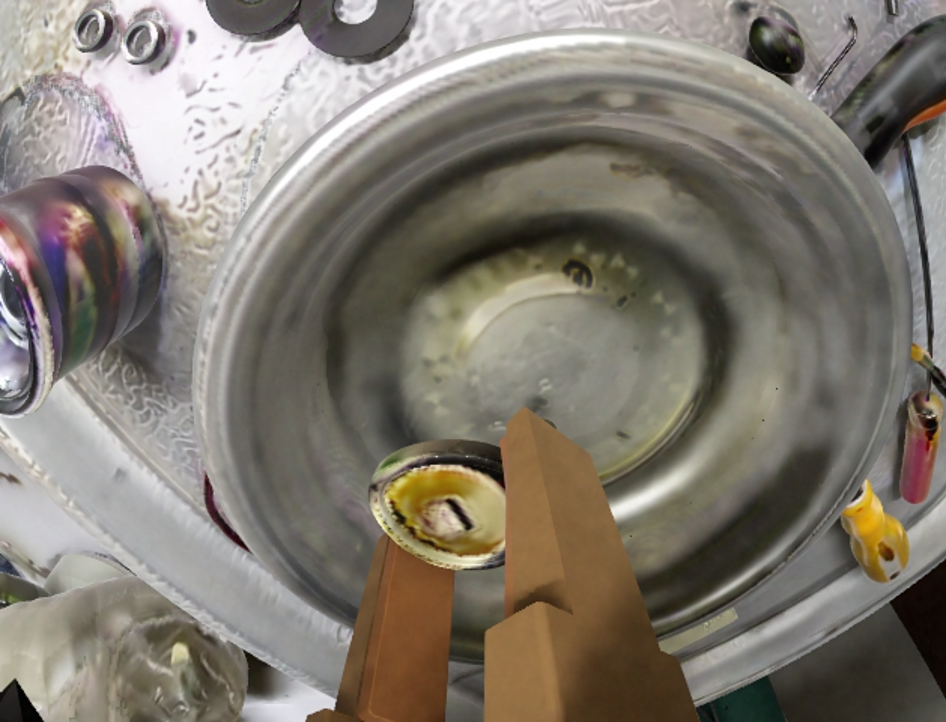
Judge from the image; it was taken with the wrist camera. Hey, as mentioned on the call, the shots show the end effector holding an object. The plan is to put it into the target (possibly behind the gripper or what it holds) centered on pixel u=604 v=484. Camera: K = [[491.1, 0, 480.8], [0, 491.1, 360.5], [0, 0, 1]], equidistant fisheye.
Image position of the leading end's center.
(456, 501)
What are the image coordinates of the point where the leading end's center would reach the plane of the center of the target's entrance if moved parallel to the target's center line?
(456, 483)
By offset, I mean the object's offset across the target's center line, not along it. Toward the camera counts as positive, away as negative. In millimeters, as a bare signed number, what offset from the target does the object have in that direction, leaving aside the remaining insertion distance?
7.3
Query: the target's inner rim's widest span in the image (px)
669 px
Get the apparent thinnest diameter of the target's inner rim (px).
545 px
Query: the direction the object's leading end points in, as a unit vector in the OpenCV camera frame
[0.01, -0.47, 0.88]
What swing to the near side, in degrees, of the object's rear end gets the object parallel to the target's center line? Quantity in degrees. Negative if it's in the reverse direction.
-2
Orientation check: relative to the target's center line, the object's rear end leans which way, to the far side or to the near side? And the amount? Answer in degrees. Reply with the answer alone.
Near side, 2 degrees
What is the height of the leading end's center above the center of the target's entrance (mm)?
4.1 mm
